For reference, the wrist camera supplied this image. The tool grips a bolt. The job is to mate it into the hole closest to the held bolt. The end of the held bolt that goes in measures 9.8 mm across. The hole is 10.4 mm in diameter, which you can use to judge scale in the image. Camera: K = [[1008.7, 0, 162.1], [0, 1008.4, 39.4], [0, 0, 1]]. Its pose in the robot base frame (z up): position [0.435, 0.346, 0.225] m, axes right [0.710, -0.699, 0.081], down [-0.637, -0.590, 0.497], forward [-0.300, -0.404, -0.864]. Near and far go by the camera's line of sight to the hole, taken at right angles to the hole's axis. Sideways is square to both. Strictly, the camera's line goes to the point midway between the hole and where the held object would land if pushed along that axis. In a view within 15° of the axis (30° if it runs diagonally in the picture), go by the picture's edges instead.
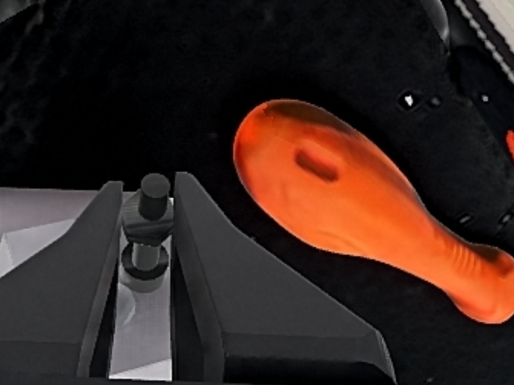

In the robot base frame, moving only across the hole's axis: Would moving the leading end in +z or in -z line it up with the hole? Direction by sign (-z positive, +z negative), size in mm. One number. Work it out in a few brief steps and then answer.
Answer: Move right ≈ -2.6 mm, along [0.33, -0.86, 0.39]
Move away from the camera ≈ -3.2 mm, along [0.51, -0.19, -0.84]
z: -2.6 × 0.39 + -3.2 × -0.84 = 1.7 mm
Answer: -1.7
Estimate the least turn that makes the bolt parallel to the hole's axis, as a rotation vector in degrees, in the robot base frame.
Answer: [5, 0, -10]
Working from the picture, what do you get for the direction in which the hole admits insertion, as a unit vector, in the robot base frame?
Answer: [-0.80, -0.48, -0.37]
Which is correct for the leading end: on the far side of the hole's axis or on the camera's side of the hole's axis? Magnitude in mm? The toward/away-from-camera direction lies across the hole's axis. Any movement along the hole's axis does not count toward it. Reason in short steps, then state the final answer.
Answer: Leading end at (143, 273), hole at (112, 303)
Gap along the axis ≈ 12.0 mm
Pushed straight in, it lands at (129, 297)
Its miss has a component of 13.7 px away from the camera
Scale that way ≈ 4.3 px/mm
Offset = 13.7 / 4.3 = 3.2 mm
Answer: Far side, 3.2 mm
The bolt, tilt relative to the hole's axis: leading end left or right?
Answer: Right
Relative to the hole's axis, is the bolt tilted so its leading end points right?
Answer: Yes
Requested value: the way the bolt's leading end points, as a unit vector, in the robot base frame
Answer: [-0.70, -0.64, -0.32]
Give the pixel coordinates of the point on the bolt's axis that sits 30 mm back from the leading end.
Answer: (153, 193)
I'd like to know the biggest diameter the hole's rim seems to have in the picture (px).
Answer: 49 px
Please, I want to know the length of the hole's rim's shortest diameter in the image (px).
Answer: 44 px
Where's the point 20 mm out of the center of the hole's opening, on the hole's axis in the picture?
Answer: (134, 262)
